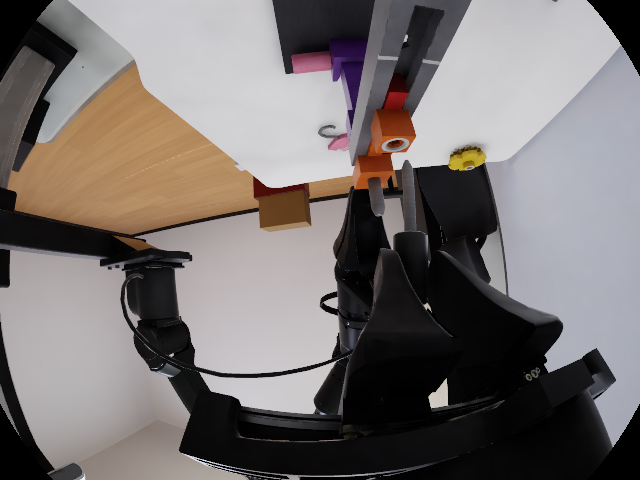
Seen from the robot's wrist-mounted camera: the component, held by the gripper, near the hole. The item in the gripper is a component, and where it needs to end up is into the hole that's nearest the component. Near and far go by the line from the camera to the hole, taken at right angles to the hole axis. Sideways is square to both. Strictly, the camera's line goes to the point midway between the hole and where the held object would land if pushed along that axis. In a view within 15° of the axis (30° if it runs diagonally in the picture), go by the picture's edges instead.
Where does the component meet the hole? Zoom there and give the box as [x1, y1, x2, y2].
[340, 140, 440, 240]
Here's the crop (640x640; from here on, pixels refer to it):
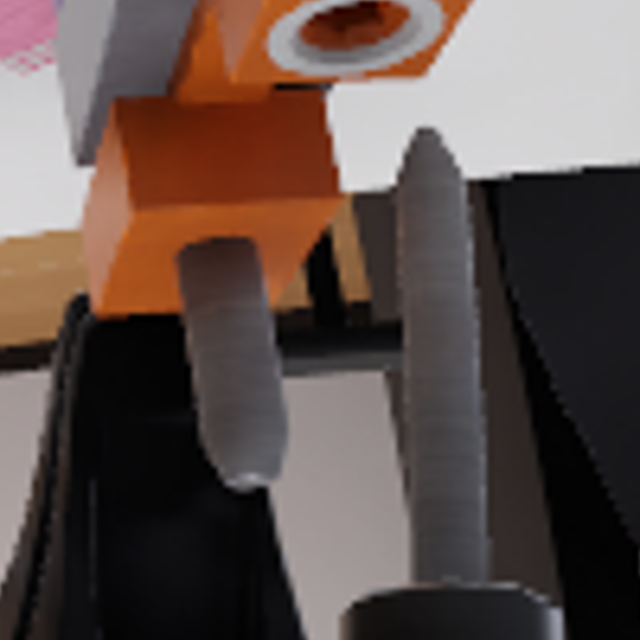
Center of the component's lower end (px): [425, 128]
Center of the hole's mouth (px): [355, 33]
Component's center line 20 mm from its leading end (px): [441, 352]
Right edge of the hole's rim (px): [416, 20]
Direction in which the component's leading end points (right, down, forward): [0.05, -0.99, 0.16]
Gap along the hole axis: 7 mm
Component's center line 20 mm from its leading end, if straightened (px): [474, 355]
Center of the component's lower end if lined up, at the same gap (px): [373, 107]
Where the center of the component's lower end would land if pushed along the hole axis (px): [408, 57]
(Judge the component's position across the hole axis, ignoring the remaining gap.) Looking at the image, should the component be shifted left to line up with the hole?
Yes
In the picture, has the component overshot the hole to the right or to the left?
It has overshot to the right.
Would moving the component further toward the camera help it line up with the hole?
Yes
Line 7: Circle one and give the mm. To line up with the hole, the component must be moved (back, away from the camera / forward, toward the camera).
Forward, toward the camera, 6 mm
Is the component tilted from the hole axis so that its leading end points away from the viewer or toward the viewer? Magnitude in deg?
5 degrees away
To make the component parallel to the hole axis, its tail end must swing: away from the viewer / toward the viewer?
Away
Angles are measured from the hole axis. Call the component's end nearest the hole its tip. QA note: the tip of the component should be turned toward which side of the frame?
Left
